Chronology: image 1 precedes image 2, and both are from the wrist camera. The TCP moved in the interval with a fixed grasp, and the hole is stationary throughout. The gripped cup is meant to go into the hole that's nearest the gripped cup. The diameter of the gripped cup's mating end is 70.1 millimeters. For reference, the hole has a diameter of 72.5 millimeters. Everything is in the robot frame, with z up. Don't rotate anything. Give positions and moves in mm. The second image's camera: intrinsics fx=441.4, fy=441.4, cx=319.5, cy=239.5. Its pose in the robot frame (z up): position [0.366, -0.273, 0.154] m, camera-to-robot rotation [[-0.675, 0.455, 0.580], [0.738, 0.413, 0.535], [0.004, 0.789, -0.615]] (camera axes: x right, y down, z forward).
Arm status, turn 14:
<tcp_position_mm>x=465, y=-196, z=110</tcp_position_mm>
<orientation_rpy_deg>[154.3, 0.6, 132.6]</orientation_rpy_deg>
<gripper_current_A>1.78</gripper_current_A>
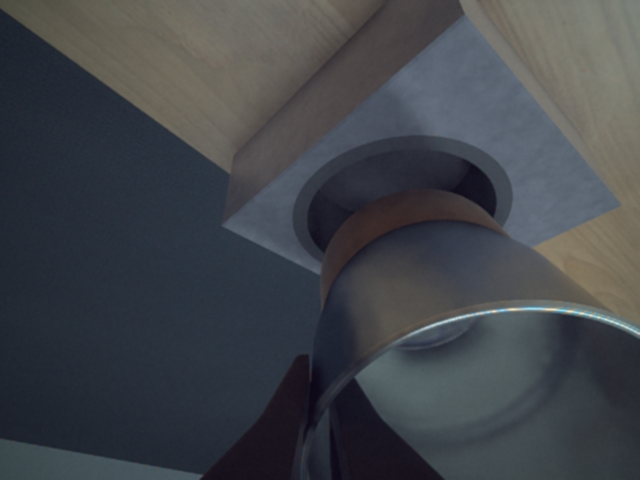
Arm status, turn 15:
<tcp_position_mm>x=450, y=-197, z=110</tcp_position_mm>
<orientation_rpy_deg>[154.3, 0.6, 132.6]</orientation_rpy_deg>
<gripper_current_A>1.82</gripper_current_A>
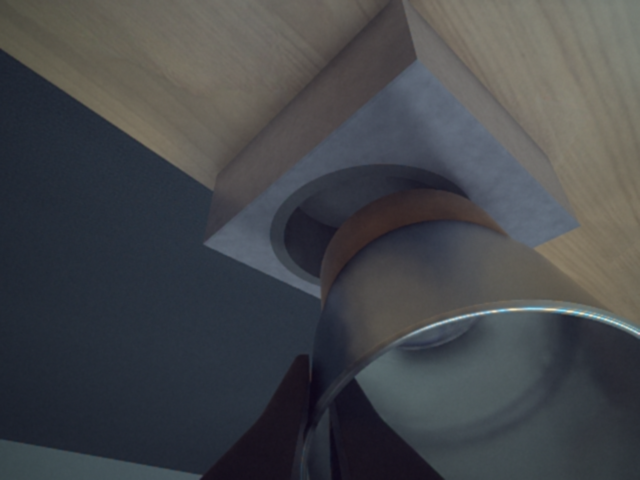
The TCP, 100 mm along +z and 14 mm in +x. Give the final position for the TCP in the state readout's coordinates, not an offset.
x=464, y=-197, z=210

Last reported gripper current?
1.82 A

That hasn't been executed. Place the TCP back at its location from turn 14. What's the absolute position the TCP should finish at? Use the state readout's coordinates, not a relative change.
x=465, y=-196, z=110
